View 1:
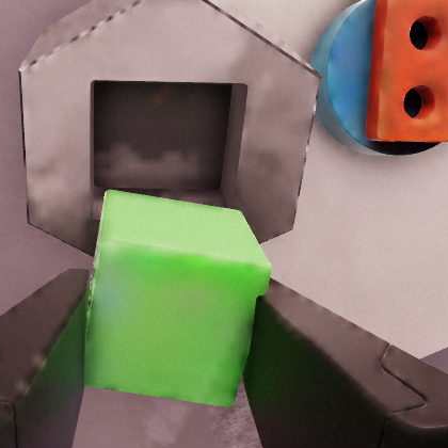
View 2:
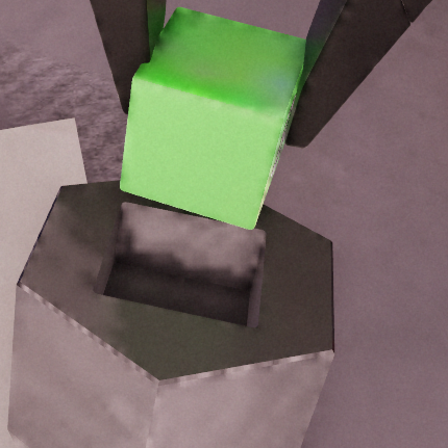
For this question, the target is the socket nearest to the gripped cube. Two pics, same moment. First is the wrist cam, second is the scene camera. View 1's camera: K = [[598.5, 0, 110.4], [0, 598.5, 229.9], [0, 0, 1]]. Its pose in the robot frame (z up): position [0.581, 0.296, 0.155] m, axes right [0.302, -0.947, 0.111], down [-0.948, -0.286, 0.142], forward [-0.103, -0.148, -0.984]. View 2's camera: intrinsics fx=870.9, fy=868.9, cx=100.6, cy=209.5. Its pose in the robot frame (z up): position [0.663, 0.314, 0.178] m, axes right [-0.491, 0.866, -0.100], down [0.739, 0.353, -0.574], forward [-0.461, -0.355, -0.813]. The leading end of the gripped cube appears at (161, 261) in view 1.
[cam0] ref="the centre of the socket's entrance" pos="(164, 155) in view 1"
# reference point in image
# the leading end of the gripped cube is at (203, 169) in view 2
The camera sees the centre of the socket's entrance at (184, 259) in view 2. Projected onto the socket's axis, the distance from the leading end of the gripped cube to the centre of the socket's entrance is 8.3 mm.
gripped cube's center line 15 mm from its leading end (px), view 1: (165, 295)
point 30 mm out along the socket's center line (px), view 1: (175, 228)
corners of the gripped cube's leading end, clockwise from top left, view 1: (105, 187), (242, 209), (211, 328), (85, 309)
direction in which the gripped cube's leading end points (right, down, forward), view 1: [0.02, -0.36, 0.93]
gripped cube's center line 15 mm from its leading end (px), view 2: (215, 110)
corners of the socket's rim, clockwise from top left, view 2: (122, 201), (266, 230), (258, 328), (91, 292)
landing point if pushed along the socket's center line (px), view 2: (196, 202)
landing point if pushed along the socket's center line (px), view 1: (159, 240)

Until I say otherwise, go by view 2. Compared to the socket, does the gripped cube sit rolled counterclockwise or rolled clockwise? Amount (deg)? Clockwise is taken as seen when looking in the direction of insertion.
8° clockwise

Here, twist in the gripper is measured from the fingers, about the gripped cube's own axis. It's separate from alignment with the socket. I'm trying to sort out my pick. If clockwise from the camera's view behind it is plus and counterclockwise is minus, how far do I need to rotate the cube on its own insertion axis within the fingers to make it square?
-8°

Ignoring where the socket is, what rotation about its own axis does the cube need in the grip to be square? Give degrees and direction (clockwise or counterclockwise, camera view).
8° counterclockwise

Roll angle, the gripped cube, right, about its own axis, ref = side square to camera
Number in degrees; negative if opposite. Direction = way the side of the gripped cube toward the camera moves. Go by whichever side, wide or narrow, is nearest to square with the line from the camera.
-8

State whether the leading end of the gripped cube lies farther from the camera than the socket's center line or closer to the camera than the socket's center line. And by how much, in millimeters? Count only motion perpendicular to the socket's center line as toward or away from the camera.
19.6 mm farther

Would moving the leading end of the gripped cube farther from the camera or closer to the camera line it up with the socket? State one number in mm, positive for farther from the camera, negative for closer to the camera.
-19.6

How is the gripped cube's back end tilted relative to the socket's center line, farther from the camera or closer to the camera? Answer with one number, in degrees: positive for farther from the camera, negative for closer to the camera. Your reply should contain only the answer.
-8

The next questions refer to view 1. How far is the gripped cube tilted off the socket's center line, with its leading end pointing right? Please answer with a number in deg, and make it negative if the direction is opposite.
-1
